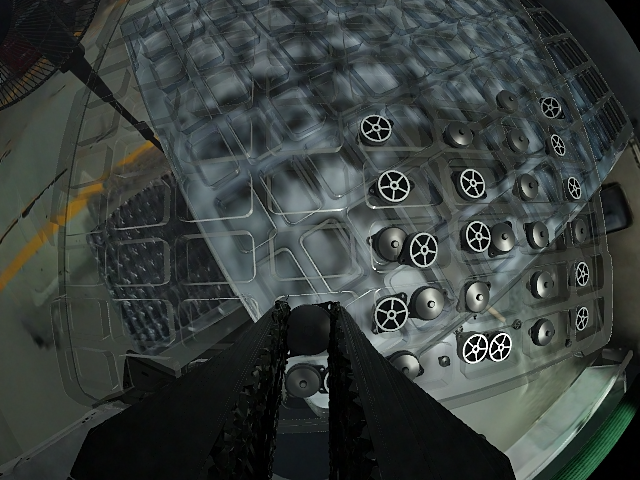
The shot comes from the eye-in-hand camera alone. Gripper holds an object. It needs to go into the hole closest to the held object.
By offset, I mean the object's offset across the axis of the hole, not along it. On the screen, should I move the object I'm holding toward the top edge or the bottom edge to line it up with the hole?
bottom
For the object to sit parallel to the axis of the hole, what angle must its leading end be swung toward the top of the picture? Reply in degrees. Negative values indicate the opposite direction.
8.5
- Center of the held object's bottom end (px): (309, 329)
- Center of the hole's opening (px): (317, 320)
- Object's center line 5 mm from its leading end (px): (309, 330)
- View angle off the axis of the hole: 9.9 degrees
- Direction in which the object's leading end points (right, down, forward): [-0.04, 0.26, 0.97]
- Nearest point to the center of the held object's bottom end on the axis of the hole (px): (319, 334)
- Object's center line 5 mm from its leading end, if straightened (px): (308, 332)
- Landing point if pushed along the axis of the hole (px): (309, 316)
